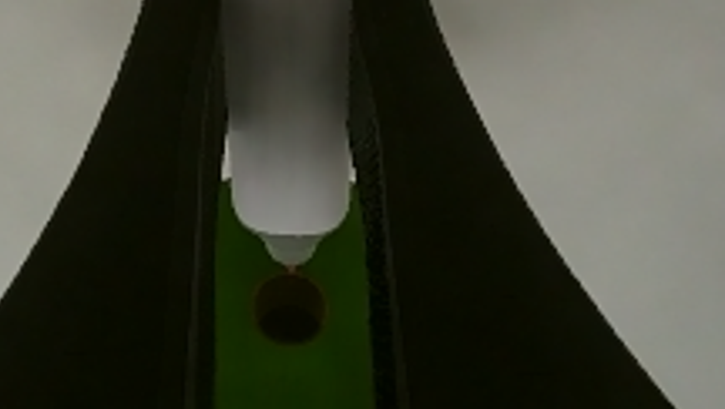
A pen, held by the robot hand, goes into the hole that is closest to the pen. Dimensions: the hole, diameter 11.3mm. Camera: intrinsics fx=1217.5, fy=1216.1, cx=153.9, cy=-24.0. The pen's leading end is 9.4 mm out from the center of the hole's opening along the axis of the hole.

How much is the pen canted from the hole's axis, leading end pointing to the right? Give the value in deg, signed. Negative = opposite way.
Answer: +0.3

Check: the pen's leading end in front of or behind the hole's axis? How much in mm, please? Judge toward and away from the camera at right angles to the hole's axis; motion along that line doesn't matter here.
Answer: 1.9 mm behind

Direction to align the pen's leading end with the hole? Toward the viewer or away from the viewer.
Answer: toward

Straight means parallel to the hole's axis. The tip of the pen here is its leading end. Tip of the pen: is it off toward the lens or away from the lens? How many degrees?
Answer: Toward the lens, 5.9°

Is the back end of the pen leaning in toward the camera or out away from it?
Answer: away
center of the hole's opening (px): (289, 308)
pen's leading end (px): (291, 271)
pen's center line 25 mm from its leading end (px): (290, 178)
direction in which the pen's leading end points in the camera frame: [0.08, 0.69, 0.72]
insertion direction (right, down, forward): [0.09, 0.61, 0.79]
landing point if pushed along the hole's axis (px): (291, 296)
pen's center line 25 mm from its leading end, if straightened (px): (291, 194)
